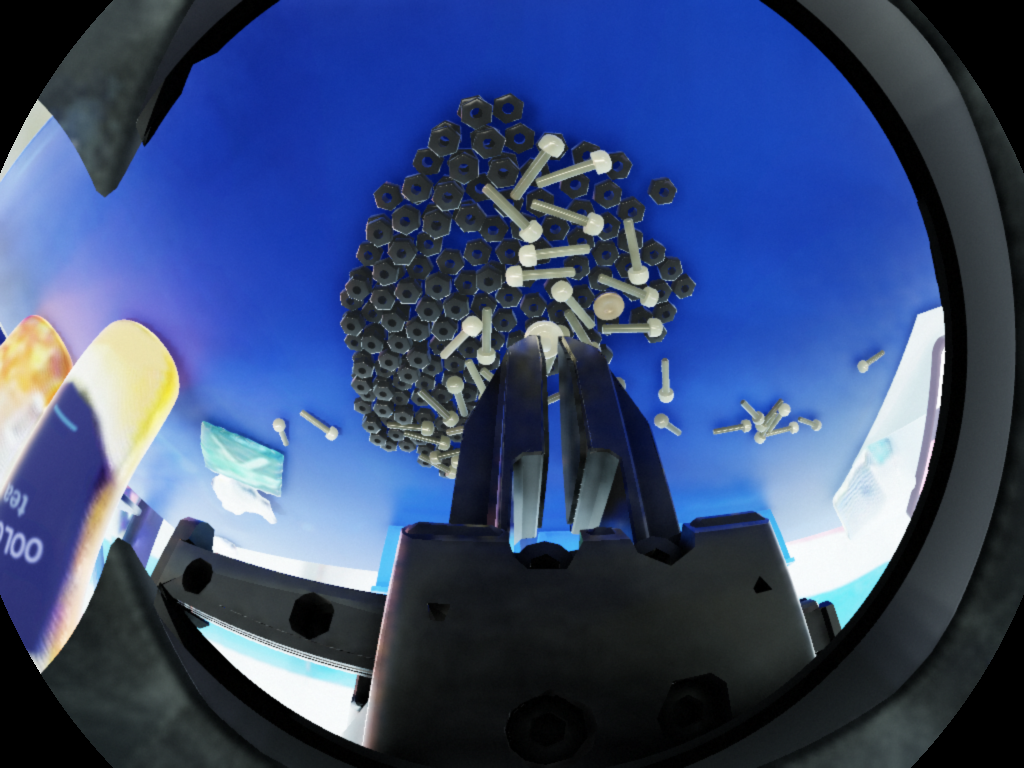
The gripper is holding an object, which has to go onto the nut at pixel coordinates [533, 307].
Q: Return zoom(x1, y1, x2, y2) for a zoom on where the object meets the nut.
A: zoom(490, 270, 600, 380)
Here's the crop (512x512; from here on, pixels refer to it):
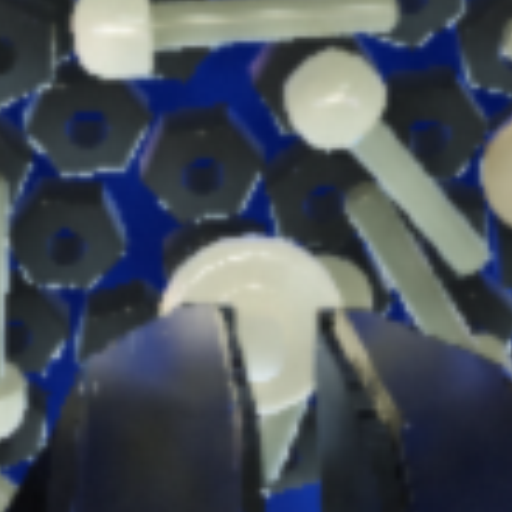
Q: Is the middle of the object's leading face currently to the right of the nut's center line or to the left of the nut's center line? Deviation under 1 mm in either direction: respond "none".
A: right
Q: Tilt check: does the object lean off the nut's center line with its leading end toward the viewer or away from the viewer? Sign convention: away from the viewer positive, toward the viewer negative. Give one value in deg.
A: 13
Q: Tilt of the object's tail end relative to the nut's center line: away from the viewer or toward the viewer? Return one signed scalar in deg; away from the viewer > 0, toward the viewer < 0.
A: -13
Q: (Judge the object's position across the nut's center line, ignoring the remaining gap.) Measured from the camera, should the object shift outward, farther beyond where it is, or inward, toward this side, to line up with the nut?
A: Inward
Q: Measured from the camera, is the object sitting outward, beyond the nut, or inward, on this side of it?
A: Outward
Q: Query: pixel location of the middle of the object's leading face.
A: [250, 321]
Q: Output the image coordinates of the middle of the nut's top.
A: [203, 176]
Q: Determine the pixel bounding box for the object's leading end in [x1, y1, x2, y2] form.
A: [158, 234, 342, 403]
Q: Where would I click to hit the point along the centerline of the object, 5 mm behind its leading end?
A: [256, 353]
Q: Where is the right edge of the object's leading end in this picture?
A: [342, 310]
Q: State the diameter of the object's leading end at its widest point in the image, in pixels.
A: 183
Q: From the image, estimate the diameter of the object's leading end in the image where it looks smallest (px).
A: 167
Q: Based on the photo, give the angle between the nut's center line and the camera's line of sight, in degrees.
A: 31
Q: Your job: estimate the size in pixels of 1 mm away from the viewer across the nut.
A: 12.5
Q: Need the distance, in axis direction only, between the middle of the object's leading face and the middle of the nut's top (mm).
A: 12.7
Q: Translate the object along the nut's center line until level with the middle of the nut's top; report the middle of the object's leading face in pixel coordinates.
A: [236, 213]
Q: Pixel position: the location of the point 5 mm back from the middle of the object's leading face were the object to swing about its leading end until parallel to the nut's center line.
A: [257, 369]
